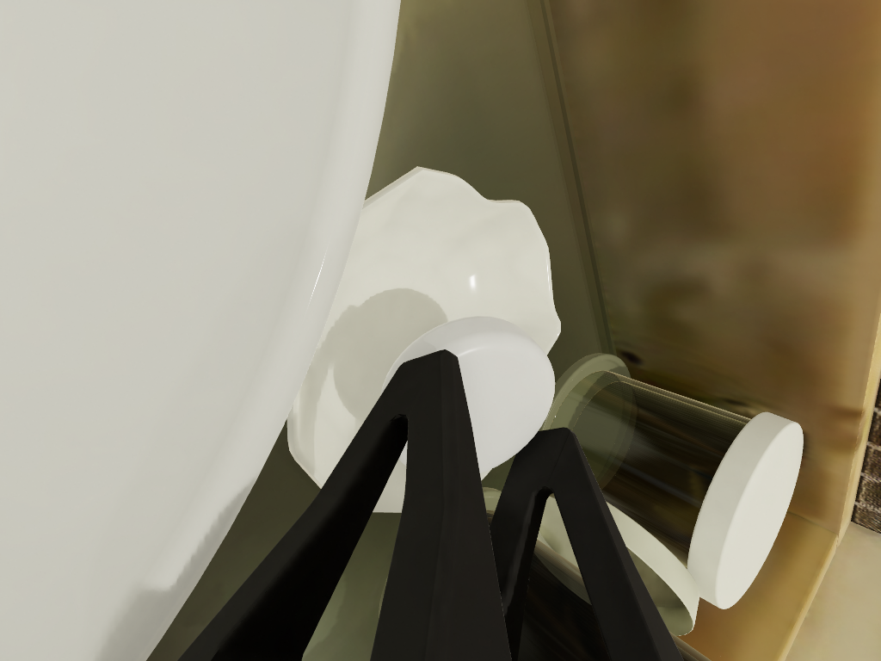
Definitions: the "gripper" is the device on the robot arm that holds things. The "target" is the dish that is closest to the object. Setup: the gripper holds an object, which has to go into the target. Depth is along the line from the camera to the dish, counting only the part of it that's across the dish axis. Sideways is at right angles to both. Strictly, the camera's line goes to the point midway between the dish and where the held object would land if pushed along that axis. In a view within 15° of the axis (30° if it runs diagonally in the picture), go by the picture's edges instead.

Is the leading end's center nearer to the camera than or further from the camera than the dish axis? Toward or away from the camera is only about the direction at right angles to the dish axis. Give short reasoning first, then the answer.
Leading end at [459, 385], dish at [450, 353]
Gap along the axis ≈ 11.1 mm
Pushed straight in, it lands at [432, 372]
Its miss has a component of 8.0 px nearer to the camera
Scale that way ≈ 2.57 px/mm
Offset = 8.0 / 2.57 = 3.1 mm
Answer: nearer
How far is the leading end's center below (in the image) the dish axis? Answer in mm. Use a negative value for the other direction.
7.0
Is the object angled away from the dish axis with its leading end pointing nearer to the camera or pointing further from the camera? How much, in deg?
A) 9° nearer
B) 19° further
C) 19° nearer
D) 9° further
D
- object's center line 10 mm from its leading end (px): [474, 410]
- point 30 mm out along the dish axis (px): [532, 388]
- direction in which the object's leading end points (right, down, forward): [-0.34, -0.50, 0.80]
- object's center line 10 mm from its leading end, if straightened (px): [486, 399]
